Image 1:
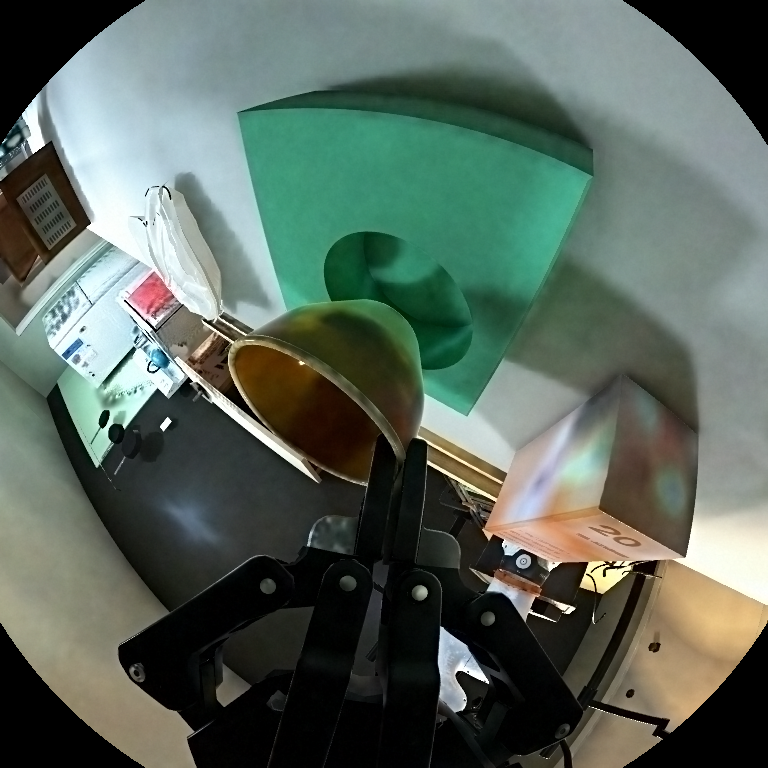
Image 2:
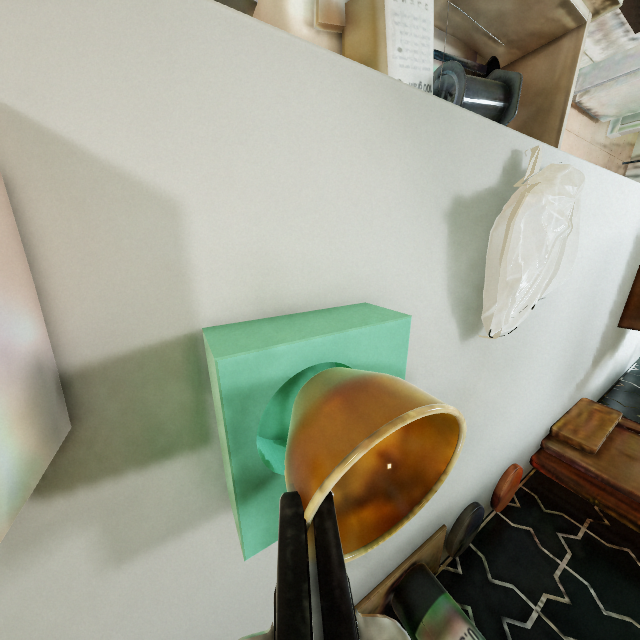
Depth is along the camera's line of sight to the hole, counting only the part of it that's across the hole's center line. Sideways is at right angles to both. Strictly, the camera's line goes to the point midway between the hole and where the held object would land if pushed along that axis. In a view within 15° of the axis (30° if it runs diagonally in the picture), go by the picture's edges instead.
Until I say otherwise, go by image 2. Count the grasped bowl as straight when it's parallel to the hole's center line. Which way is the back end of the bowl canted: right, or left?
It's canted left.
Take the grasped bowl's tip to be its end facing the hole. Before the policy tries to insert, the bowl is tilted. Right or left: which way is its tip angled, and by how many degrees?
Right, 7.2 degrees
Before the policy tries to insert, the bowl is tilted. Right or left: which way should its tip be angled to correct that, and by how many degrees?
Left, 7.2 degrees
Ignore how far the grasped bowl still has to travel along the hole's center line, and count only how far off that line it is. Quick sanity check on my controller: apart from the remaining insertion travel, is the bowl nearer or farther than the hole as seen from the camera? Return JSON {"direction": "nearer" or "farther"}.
{"direction": "nearer"}
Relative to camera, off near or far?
Near
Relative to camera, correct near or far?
Far
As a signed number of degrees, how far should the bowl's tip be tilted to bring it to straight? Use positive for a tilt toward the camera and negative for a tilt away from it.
-5.4°
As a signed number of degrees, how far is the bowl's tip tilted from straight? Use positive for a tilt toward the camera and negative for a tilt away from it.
+5.4°
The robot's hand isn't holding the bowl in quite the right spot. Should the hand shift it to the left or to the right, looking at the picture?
It should shift it to the left.
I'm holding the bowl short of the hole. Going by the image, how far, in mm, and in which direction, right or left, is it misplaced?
11 mm, right
